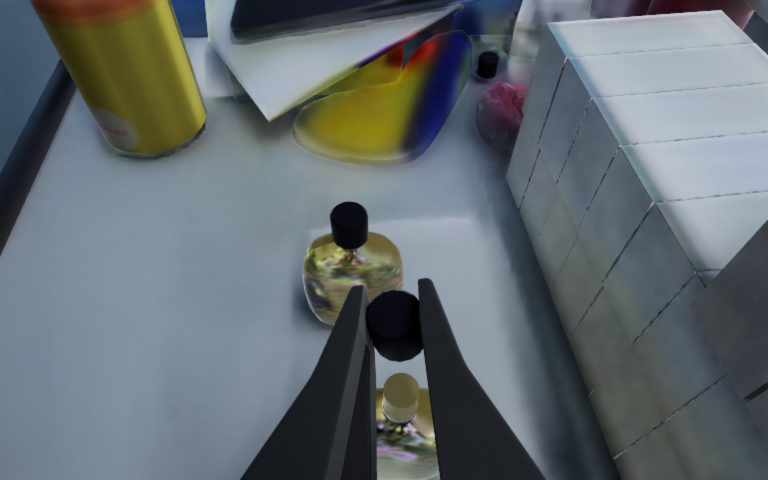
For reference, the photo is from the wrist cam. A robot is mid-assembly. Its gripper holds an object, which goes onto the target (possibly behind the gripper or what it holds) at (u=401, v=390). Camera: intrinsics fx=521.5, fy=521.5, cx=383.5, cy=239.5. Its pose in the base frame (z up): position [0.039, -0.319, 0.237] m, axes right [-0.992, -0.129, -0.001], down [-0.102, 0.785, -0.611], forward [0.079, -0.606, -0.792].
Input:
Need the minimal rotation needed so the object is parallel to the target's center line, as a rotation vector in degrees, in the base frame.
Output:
[4, -8, 0]
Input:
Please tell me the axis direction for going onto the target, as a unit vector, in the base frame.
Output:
[0.00, 0.00, -1.00]
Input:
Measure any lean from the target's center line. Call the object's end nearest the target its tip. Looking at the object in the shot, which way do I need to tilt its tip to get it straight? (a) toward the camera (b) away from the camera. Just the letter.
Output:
a
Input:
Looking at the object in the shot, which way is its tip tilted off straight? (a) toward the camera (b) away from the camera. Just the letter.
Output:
b
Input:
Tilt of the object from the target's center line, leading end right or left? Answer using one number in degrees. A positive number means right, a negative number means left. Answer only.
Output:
8
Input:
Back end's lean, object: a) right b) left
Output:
b
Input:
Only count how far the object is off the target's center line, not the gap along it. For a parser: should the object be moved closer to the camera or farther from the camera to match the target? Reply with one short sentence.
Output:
It should be moved closer to the camera.
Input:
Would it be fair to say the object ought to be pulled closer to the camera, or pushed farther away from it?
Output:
pulled
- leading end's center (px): [400, 336]
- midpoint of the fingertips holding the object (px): [394, 293]
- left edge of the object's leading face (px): [372, 336]
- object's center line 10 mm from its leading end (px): [395, 320]
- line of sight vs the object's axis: 25 degrees
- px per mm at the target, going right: 3.2
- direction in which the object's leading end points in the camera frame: [0.15, 0.57, 0.81]
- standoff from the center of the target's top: 0.0295 m
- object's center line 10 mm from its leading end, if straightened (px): [401, 318]
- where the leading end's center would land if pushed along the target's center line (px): [397, 379]
